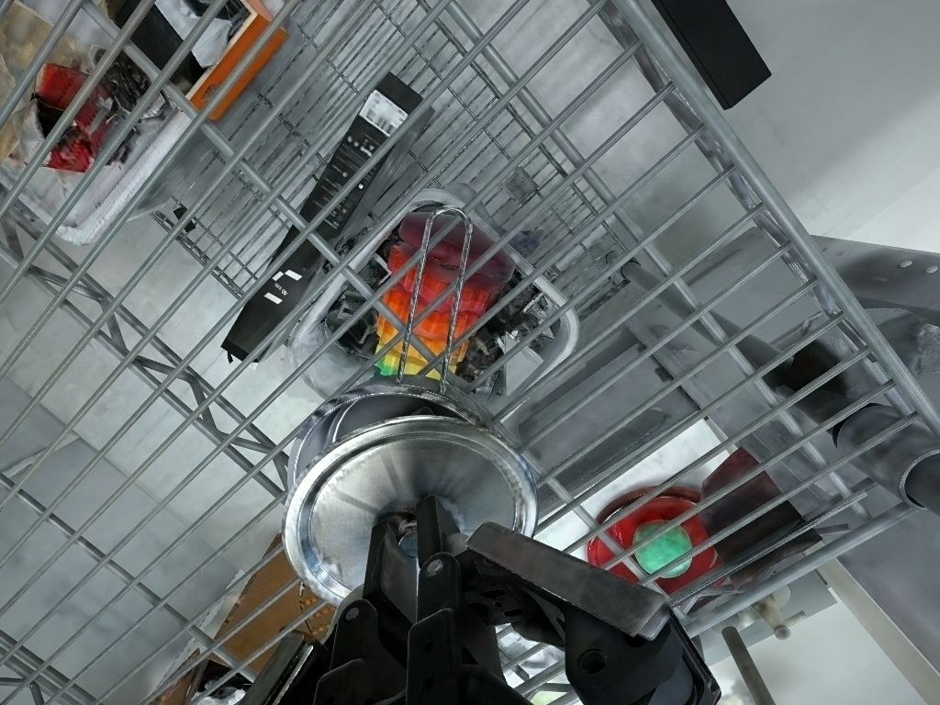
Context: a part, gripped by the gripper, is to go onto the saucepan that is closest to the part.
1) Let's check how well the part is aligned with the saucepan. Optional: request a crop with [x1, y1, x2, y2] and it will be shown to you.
[180, 185, 700, 705]
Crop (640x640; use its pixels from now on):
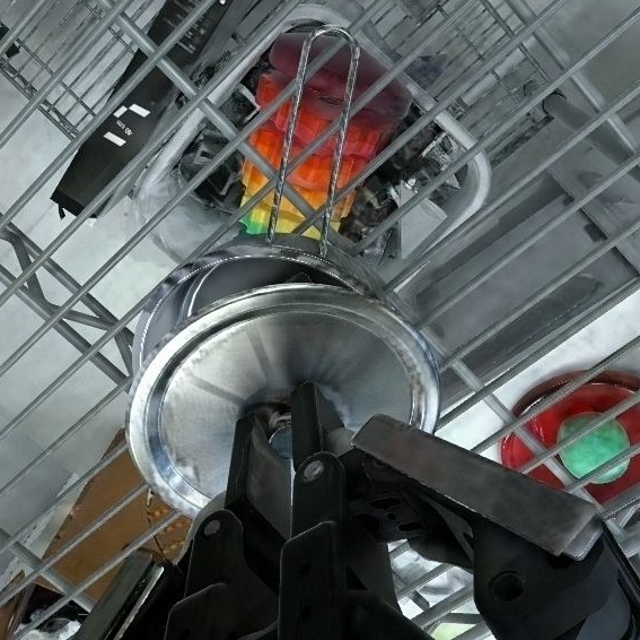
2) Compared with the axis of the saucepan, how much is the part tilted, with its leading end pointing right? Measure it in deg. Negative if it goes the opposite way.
-14.7
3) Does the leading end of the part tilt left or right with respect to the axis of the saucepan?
Left
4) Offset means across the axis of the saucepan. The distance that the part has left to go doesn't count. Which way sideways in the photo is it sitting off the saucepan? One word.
right
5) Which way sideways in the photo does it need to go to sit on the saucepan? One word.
left
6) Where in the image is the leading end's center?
(290, 417)
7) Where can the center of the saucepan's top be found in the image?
(269, 378)
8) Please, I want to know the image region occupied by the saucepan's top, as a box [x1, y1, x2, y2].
[131, 246, 411, 492]
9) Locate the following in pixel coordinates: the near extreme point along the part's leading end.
(334, 283)
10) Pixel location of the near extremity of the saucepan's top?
(307, 253)
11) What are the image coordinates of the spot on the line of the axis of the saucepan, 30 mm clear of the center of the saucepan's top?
(249, 435)
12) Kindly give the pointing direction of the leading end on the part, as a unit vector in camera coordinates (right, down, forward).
[-0.17, -0.39, 0.90]
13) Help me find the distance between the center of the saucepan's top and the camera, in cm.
22.5 cm
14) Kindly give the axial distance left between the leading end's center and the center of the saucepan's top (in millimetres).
19.0 mm
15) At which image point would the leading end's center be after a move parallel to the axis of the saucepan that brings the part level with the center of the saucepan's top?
(299, 382)
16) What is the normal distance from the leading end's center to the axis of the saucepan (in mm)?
10.7 mm
